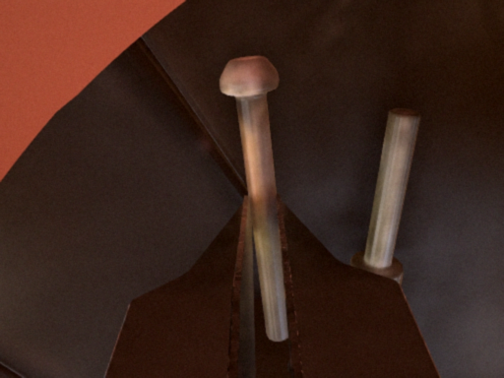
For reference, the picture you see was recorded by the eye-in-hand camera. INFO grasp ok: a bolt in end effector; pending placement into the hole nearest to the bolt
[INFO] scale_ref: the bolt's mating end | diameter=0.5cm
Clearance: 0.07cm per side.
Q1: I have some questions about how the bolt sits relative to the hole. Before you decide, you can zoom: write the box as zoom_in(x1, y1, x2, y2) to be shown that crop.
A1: zoom_in(170, 168, 380, 378)
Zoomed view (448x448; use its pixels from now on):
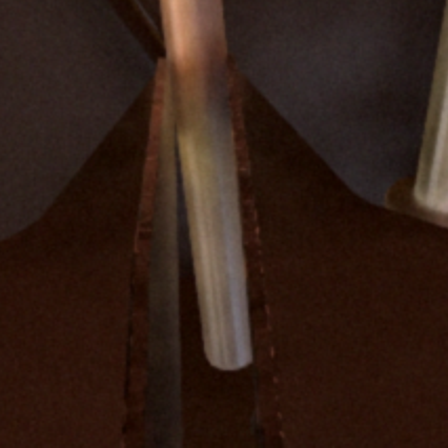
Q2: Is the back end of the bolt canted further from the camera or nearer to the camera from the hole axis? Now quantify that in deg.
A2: further, 6°
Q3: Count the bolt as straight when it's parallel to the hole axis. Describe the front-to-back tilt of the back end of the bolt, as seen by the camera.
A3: Leaning away from the camera
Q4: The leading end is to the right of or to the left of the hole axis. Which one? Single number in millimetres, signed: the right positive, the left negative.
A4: -5.4
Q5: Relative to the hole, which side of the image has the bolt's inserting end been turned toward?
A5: Right
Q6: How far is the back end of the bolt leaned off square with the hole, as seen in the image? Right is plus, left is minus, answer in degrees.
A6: -9°
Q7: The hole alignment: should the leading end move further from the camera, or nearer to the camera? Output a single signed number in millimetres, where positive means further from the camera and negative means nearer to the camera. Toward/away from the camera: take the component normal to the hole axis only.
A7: 3.2
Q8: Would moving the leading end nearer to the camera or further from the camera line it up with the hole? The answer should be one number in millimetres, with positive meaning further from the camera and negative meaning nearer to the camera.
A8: 3.2
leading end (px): (231, 354)
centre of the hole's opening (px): (280, 425)
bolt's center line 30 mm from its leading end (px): (198, 66)
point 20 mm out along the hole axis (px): (296, 280)
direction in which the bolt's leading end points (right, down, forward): [0.12, 0.92, 0.37]
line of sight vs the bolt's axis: 50°
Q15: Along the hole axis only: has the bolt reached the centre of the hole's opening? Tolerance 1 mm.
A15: no
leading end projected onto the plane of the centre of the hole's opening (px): (225, 444)
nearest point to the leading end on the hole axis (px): (290, 336)
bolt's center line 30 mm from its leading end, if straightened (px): (251, 84)
